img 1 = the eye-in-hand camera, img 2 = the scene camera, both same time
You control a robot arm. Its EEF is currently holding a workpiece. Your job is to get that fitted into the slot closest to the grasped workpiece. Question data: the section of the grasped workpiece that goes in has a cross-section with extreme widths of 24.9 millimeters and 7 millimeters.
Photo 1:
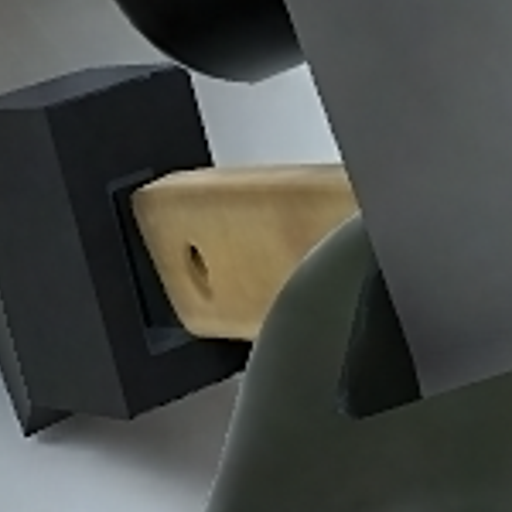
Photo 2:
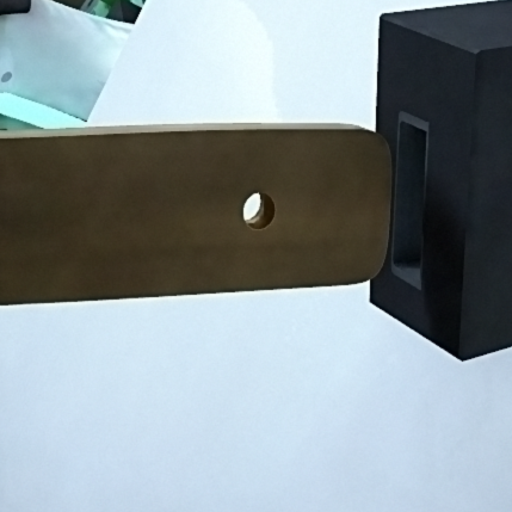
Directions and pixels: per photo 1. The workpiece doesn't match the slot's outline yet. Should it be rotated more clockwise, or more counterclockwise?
It should be rotated more clockwise.
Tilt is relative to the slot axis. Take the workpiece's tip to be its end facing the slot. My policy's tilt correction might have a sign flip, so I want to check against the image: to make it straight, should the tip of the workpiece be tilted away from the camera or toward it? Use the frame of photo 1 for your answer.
The tip should be tilted toward the camera.
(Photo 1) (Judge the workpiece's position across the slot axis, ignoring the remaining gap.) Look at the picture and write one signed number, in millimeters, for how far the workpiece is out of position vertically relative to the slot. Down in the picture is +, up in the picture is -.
-1.1 mm
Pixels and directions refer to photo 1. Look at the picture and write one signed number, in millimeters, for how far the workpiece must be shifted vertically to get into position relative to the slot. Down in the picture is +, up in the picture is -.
+1.1 mm
